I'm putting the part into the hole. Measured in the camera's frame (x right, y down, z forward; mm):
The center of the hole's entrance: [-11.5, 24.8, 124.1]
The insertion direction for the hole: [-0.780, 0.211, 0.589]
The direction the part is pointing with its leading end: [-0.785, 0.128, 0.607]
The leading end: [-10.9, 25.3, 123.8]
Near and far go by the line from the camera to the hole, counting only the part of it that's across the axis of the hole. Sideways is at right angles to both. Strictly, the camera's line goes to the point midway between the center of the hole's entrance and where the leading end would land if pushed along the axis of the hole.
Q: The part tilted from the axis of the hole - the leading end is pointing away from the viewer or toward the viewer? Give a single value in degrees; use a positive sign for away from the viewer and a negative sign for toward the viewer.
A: 0
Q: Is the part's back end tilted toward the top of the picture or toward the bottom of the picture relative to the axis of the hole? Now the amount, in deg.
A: down, 5°
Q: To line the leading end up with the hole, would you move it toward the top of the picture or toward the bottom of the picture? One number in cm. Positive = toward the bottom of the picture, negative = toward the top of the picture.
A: -0.06
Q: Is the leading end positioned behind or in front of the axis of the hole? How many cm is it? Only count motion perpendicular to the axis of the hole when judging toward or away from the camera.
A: behind, 0.01 cm
